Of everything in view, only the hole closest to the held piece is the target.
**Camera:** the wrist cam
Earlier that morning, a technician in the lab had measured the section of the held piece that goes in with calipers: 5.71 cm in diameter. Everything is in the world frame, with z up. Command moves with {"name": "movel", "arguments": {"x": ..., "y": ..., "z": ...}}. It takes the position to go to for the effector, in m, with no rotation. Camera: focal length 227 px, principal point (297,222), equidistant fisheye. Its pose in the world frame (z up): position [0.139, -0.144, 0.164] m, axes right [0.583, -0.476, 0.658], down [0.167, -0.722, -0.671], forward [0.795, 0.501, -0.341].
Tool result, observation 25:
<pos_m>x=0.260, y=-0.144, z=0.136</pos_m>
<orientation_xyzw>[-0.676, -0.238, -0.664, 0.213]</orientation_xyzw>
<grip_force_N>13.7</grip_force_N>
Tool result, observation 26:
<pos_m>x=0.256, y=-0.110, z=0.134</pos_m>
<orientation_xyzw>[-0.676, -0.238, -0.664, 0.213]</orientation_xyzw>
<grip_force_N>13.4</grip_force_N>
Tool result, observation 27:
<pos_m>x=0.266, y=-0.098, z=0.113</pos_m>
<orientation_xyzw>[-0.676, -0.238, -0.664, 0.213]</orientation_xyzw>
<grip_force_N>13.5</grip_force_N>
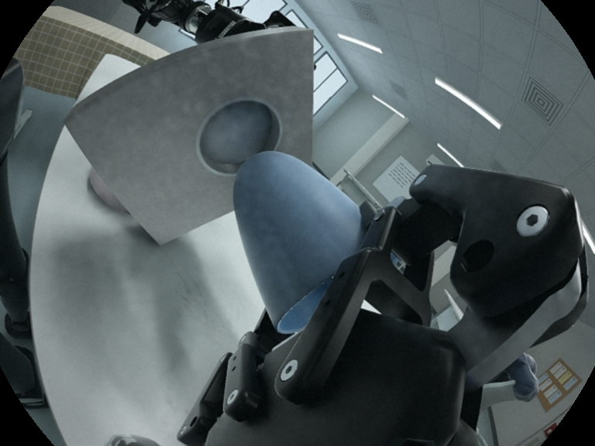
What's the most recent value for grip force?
13.5 N

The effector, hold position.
{"name": "movel", "arguments": {"x": 0.266, "y": -0.098, "z": 0.113}}

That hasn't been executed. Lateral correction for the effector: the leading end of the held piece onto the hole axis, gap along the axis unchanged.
{"name": "movel", "arguments": {"x": 0.237, "y": -0.098, "z": 0.127}}

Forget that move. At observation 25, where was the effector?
x=0.260, y=-0.144, z=0.136
